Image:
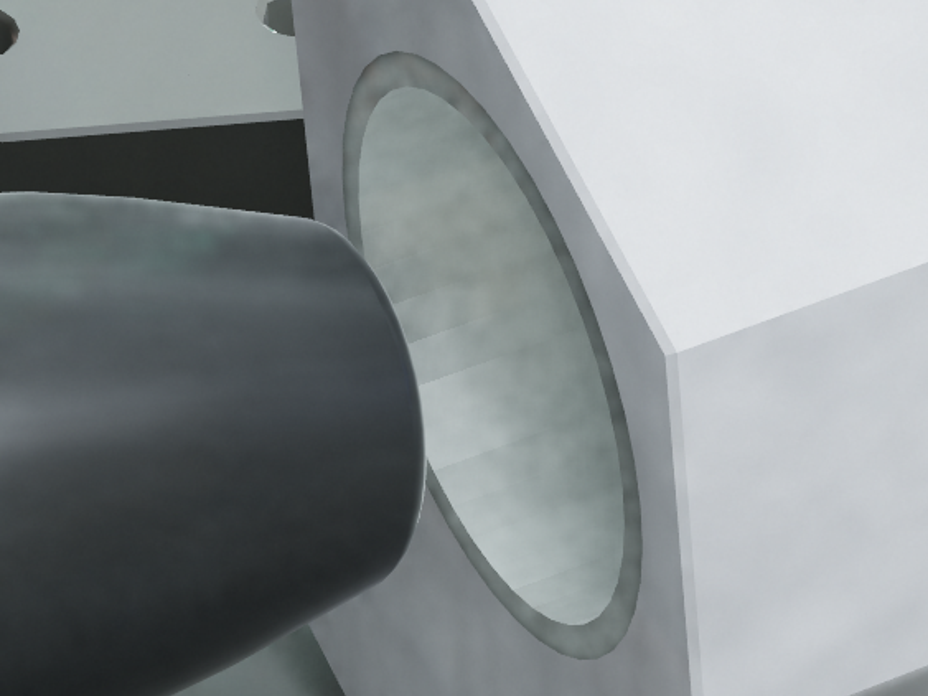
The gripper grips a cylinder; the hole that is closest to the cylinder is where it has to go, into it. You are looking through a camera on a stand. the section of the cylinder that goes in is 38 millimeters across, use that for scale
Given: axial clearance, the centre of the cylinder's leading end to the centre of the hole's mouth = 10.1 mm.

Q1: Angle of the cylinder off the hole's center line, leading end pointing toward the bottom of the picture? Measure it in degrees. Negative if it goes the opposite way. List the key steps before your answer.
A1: Leading end at (353, 398)
20 mm back along its center line: (82, 453)
If it were straight, that would be at (85, 494)
The difference has a component of 39.8 px toward the top of the picture
At about 15.07 px/mm, that's 39.8 / 15.07 = 2.6 mm
Its back end leans asin(2.6 / 20) = 7° that way, so its leading end points toward the bottom of the picture
So: +7

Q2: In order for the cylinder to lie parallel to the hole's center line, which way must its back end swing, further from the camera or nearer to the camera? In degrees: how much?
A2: Further, 5 deg
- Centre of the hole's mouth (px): (488, 357)
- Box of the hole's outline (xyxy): [359, 87, 623, 623]
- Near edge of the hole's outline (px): (583, 323)
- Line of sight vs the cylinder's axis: 66 deg
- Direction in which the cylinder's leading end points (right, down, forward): [0.86, -0.17, 0.49]
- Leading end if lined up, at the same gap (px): (356, 404)
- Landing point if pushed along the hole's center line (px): (486, 351)
